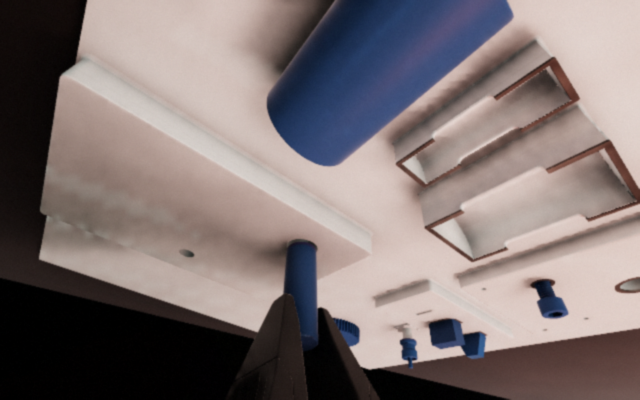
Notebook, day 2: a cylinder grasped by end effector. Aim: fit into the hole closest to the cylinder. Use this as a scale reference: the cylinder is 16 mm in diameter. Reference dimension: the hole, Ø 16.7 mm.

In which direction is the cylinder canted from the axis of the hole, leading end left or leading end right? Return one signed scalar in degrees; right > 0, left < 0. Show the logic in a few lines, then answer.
Leading end at [301, 250]
30 mm back along its center line: [300, 301]
If it were straight, that would be at [293, 305]
The difference has a component of 6.3 px right
At about 2.14 px/mm, that's 6.3 / 2.14 = 2.9 mm
Its rear end leans asin(2.9 / 30) = 6° that way, so its leading end points left
Answer: -6
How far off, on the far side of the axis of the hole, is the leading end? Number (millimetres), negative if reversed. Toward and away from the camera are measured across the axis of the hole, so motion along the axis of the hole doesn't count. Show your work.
Leading end at [301, 250], hole at [302, 247]
Gap along the axis ≈ 3.0 mm
Pushed straight in, it lands at [302, 246]
Its miss has a component of 1.9 px to the near side
Scale that way ≈ 0.98 px/mm
Offset = 1.9 / 0.98 = 1.9 mm
Answer: -1.9
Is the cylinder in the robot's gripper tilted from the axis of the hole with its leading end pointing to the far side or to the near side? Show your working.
Leading end at [301, 250]
30 mm back along its center line: [300, 301]
If it were straight, that would be at [293, 305]
The difference has a component of 3.5 px to the near side
At about 0.84 px/mm, that's 3.5 / 0.84 = 4.2 mm
Its rear end leans asin(4.2 / 30) = 8° that way, so its leading end points to the far side
Answer: Far side
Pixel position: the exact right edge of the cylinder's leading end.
[316, 251]
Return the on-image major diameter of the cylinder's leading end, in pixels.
30 px
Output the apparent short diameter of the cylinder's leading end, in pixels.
19 px
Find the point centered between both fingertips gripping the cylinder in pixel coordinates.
[303, 304]
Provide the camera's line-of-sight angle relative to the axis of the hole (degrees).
58°
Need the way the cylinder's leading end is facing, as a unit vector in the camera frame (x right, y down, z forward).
[-0.03, -0.66, 0.75]
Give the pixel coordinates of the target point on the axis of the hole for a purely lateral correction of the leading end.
[301, 252]
